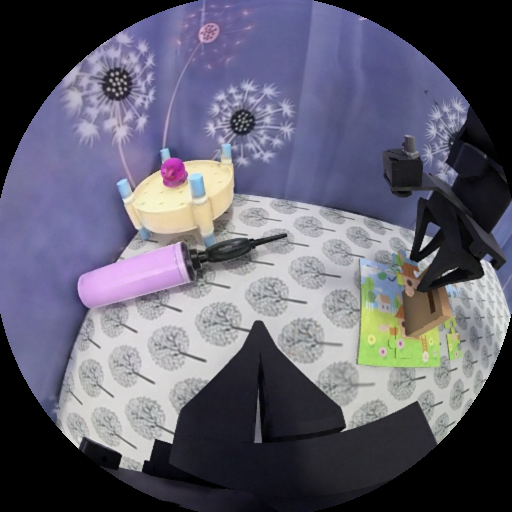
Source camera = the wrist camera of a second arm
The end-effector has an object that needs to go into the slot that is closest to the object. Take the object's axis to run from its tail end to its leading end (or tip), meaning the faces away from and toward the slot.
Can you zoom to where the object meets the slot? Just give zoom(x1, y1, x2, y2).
zoom(360, 220, 490, 350)
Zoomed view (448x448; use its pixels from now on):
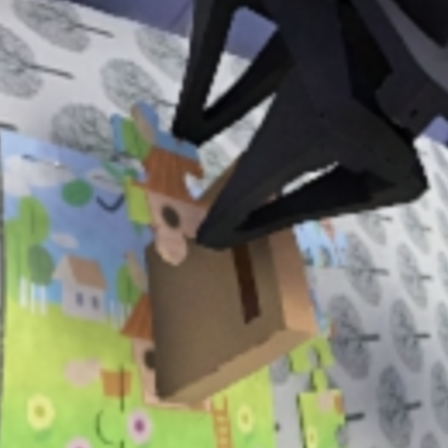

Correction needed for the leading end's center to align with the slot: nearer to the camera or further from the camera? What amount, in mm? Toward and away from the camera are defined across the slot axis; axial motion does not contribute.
17.6 mm nearer

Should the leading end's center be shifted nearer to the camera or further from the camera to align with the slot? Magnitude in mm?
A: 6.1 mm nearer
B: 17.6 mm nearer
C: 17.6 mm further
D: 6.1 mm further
B

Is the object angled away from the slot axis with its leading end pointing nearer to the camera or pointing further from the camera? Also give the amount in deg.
0°
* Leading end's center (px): (206, 191)
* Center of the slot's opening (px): (241, 255)
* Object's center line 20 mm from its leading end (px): (168, 178)
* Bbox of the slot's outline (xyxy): [220, 190, 260, 325]
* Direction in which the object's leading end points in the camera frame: [0.95, 0.26, -0.18]
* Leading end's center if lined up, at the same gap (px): (222, 249)
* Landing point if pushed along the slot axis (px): (225, 198)
